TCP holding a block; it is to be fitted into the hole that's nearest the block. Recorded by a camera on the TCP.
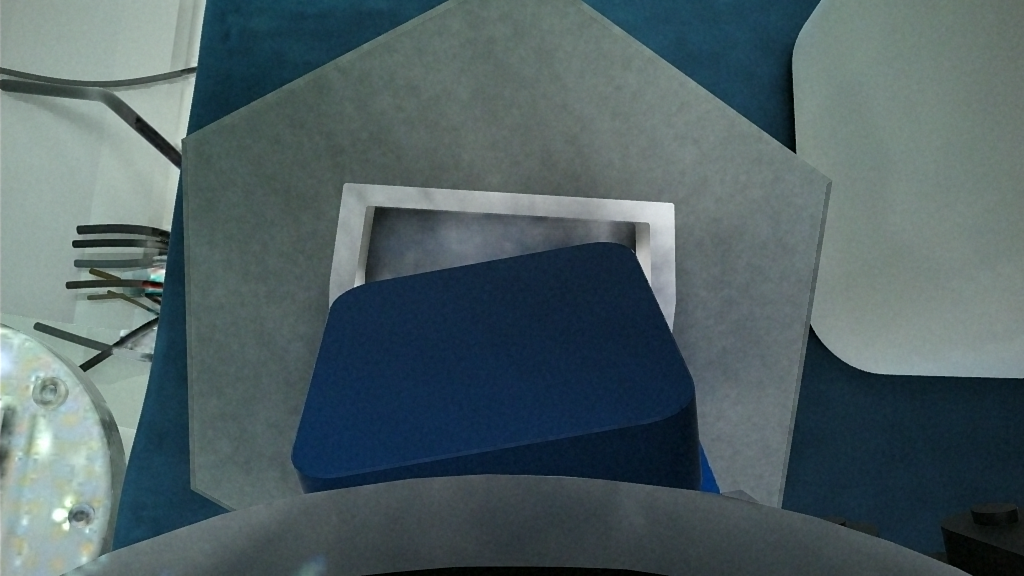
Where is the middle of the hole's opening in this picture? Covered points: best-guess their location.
[500, 340]

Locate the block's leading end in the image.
[503, 375]

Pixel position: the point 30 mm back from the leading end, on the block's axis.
[512, 462]

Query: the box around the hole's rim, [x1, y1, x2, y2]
[349, 204, 660, 465]

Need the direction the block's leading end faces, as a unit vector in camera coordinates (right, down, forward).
[-0.06, -0.45, 0.89]

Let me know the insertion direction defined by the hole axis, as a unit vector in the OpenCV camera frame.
[-0.03, -0.24, 0.97]

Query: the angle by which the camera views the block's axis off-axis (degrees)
32.9 degrees

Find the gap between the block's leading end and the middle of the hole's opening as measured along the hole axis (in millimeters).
10 mm

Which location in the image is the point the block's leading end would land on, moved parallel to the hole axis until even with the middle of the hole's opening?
[502, 359]

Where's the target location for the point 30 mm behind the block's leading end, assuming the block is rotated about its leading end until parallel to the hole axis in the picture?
[507, 430]

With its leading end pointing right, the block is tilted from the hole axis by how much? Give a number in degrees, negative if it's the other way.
-1.1

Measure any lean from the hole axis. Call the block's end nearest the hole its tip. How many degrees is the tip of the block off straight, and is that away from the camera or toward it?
13.0°, toward the camera

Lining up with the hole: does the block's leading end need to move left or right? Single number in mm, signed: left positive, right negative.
0

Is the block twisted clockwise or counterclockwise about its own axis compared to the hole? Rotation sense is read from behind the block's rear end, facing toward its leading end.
counterclockwise

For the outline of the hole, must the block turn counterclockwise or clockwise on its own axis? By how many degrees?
clockwise, 13.9 degrees

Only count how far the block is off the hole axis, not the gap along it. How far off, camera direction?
5 mm too far from the camera.

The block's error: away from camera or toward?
Away from the camera.
